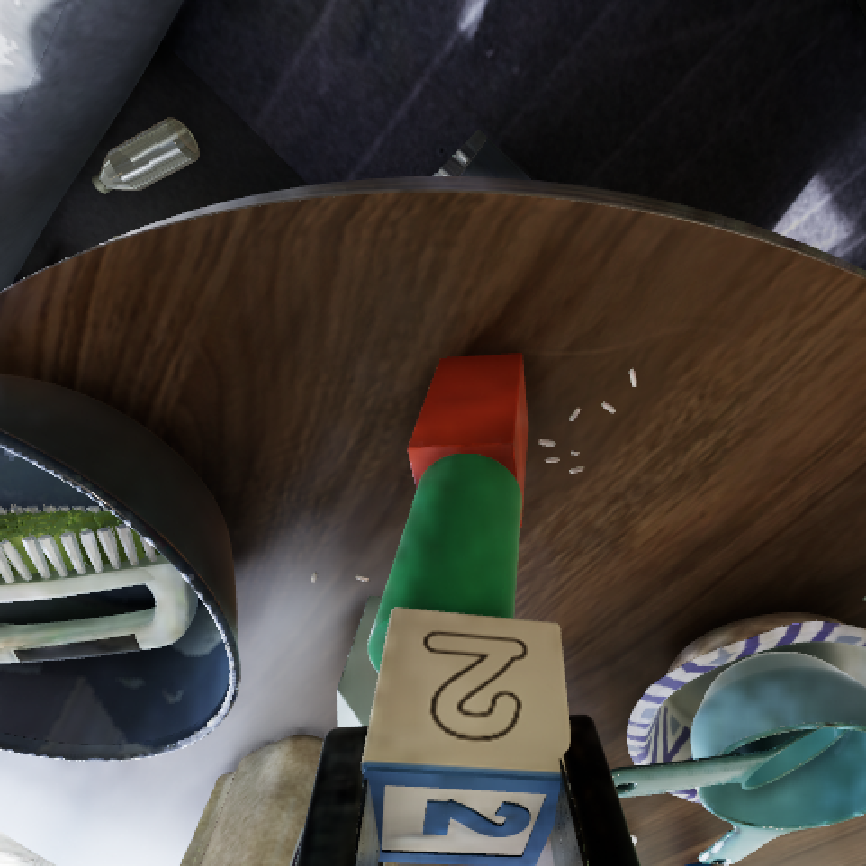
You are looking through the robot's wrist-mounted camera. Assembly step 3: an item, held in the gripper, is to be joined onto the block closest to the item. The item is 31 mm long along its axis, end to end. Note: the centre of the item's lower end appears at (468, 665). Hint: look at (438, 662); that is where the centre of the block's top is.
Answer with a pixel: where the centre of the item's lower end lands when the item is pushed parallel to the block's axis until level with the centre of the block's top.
(469, 656)
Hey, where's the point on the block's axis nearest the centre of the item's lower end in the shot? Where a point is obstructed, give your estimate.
(437, 671)
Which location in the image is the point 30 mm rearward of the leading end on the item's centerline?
(460, 818)
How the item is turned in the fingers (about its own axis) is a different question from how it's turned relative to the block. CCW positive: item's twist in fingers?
-6°
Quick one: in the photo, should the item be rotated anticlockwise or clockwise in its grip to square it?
It should be rotated anticlockwise in its grip.
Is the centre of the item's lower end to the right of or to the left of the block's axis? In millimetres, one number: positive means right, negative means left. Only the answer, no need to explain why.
6
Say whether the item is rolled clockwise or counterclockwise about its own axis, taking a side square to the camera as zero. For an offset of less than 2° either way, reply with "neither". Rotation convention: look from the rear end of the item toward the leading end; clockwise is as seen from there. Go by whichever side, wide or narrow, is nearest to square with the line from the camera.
clockwise
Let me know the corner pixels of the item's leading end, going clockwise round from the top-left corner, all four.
(391, 604), (560, 620), (530, 715), (386, 705)
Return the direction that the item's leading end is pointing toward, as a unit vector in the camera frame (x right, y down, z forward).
[-0.04, -0.64, 0.77]
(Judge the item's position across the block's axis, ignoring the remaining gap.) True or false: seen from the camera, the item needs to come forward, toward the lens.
False
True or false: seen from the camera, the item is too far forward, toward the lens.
True
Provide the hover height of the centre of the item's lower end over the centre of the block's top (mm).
2 mm
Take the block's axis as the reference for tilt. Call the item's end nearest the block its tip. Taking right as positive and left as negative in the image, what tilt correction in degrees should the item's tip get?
4°
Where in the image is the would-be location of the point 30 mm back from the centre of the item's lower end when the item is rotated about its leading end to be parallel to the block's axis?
(447, 817)
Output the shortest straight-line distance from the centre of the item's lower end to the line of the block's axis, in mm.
7 mm
